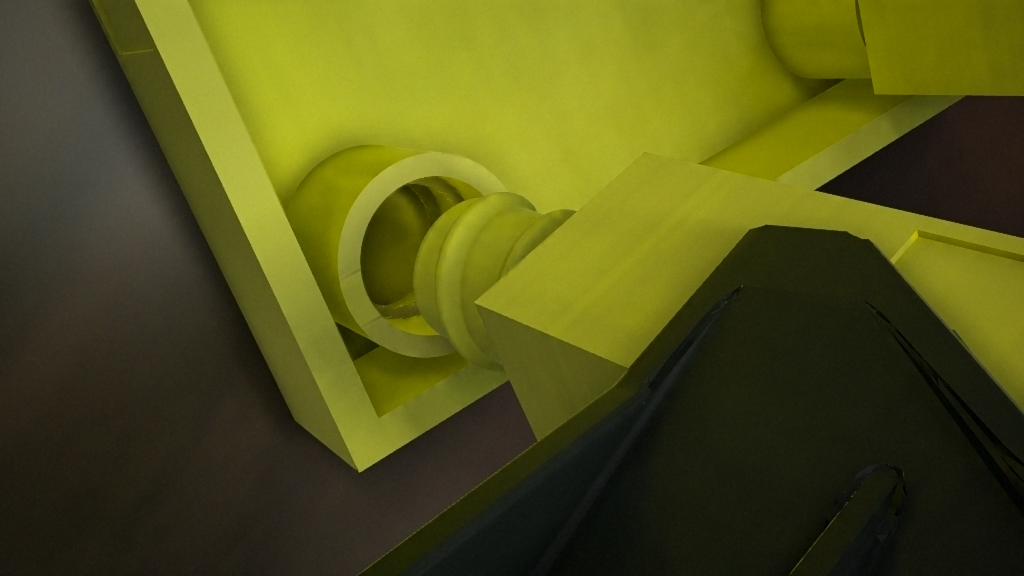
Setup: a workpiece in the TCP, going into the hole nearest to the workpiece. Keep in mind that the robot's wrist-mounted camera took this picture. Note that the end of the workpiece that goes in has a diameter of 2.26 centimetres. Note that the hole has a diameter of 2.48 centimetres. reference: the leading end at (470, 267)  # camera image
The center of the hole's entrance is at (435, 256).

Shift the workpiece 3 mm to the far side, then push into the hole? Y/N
No. Tilt the workpiece's rear end 2.7 degrees toward the top of the picture and 13.3 degrees to the near side, pivoting on its leading end. Then make that move, and slide it straight in.
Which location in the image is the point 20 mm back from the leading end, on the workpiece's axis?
(569, 306)
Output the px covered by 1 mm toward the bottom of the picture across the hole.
6.5
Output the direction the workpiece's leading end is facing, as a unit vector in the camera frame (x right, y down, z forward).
[-0.66, -0.26, 0.71]
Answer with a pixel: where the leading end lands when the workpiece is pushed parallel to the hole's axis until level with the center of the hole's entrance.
(419, 252)
